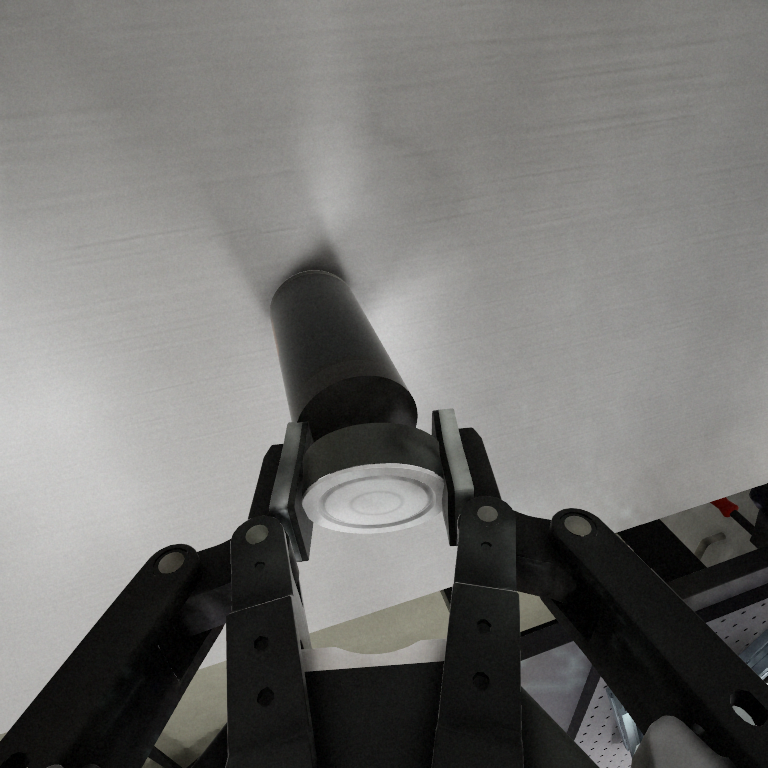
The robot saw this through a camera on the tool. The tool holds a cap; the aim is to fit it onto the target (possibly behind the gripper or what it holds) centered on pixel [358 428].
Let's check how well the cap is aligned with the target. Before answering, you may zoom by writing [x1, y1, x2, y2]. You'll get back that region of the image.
[160, 340, 430, 610]
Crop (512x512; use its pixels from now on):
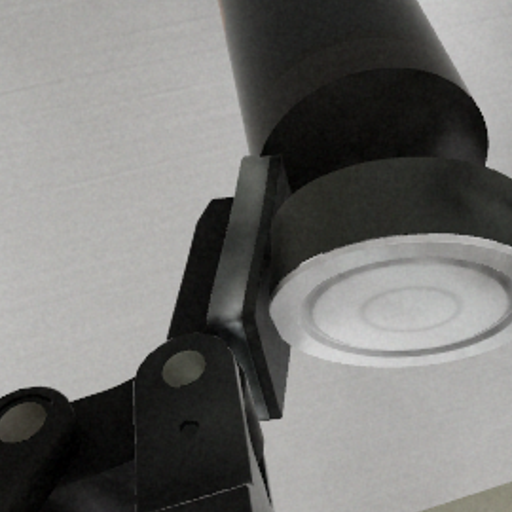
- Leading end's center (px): (405, 232)
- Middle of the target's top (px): (376, 168)
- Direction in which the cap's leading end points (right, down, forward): [-0.08, -0.77, 0.63]
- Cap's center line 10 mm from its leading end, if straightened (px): (423, 279)
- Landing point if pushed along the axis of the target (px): (377, 160)
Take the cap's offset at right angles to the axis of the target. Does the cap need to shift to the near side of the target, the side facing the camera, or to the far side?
far
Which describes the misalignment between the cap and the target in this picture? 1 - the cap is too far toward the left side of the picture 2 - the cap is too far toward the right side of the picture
2
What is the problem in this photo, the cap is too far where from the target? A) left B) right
B
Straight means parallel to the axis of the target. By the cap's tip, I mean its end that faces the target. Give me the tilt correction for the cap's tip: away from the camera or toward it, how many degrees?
Away from the camera, 13°
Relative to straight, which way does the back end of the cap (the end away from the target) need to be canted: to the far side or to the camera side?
Camera side
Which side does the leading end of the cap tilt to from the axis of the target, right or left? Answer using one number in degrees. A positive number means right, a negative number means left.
15
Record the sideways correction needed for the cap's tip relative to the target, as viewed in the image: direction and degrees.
Left, 15°
